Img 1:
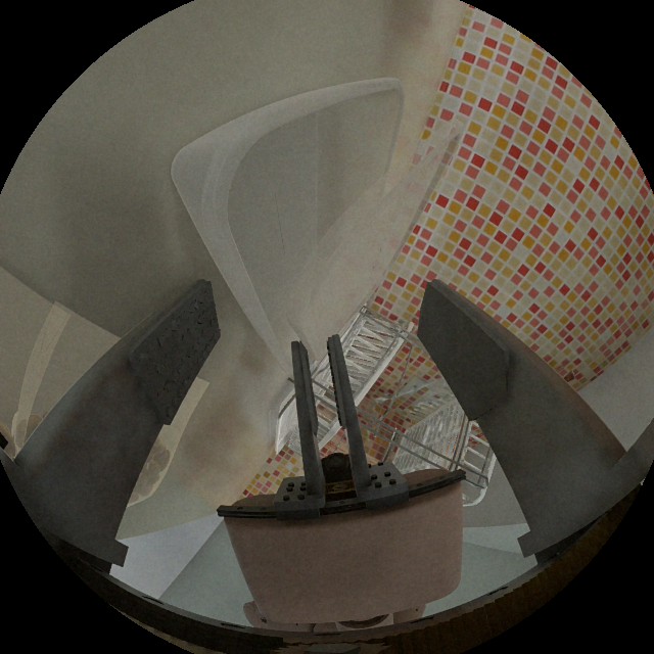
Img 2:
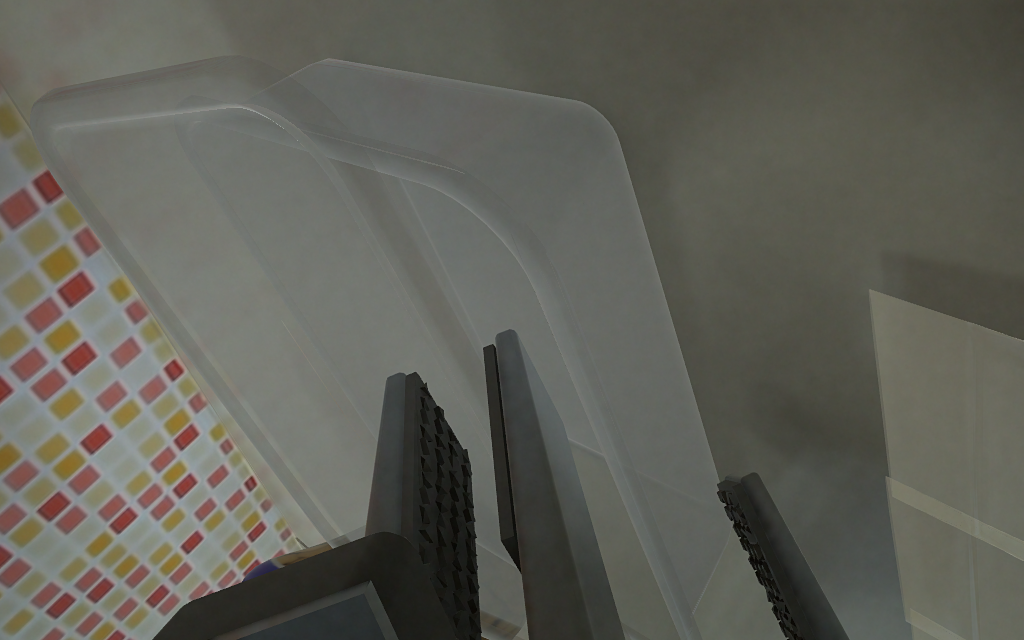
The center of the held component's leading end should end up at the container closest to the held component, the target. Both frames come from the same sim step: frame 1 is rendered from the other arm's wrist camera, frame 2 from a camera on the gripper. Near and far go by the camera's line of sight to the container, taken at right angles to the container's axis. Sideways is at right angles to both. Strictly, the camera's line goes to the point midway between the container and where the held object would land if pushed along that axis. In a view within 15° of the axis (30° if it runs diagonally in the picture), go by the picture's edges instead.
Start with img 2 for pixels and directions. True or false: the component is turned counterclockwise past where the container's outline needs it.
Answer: True
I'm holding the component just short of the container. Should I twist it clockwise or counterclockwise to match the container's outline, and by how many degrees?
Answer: Clockwise, 9.4 degrees.
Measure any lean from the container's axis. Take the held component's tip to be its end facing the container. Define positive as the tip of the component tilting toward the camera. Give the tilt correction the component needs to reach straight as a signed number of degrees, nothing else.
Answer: 7.1
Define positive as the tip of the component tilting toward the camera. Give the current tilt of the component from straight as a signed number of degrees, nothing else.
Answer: -7.1
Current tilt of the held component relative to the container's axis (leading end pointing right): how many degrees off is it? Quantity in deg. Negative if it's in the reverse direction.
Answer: -0.4
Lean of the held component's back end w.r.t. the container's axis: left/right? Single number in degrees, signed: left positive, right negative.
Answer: -0.4
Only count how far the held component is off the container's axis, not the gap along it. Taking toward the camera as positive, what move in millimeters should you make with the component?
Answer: -1.1 mm
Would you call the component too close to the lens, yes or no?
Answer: Yes
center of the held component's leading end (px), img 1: (370, 268)
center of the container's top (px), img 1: (337, 254)
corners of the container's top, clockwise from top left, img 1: (173, 159), (412, 77), (362, 271), (289, 378)
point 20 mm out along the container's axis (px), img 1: (371, 271)
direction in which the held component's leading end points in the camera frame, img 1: [-0.79, -0.60, 0.13]
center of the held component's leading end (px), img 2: (343, 402)
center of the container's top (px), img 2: (448, 414)
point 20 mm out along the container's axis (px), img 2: (393, 474)
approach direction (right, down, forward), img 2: [0.62, -0.67, 0.41]
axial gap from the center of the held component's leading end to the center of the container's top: 16.0 mm
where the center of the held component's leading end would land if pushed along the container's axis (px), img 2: (389, 356)
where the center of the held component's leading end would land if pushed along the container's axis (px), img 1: (346, 256)
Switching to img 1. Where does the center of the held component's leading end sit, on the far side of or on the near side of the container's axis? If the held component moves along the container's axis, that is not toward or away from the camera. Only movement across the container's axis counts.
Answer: far side
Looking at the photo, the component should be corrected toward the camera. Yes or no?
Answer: Yes
